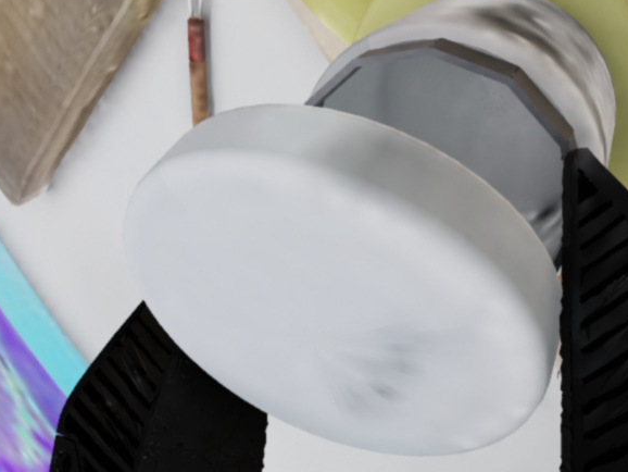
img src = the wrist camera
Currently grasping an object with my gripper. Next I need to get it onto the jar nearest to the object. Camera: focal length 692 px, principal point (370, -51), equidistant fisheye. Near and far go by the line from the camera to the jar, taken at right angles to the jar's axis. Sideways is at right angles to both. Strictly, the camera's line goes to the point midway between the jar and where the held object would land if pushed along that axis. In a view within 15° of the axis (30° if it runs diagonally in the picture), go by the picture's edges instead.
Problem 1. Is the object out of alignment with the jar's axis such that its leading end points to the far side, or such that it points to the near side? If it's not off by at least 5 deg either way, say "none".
Near side
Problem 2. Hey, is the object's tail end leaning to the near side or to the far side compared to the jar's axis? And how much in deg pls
Far side, 13.1 deg
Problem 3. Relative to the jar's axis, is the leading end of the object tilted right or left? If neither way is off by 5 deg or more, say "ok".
Left
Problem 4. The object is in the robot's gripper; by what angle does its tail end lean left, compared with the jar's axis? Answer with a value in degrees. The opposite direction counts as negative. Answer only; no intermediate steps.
-9.2
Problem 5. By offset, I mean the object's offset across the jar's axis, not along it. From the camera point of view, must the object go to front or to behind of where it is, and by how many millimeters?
To front, 2 mm
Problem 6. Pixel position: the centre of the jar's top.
(423, 199)
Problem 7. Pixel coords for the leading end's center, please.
(344, 282)
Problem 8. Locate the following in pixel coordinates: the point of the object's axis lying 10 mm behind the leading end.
(315, 336)
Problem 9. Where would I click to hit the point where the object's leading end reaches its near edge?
(456, 159)
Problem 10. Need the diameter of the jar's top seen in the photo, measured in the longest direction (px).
304 px
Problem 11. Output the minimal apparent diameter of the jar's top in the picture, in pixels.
263 px
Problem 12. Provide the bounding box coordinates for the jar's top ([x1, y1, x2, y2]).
[285, 47, 581, 325]
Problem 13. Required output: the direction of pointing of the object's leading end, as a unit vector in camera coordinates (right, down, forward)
[0.35, -0.36, 0.86]
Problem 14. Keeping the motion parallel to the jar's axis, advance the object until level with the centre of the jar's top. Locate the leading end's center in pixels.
(411, 203)
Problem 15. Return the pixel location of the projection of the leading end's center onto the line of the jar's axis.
(359, 279)
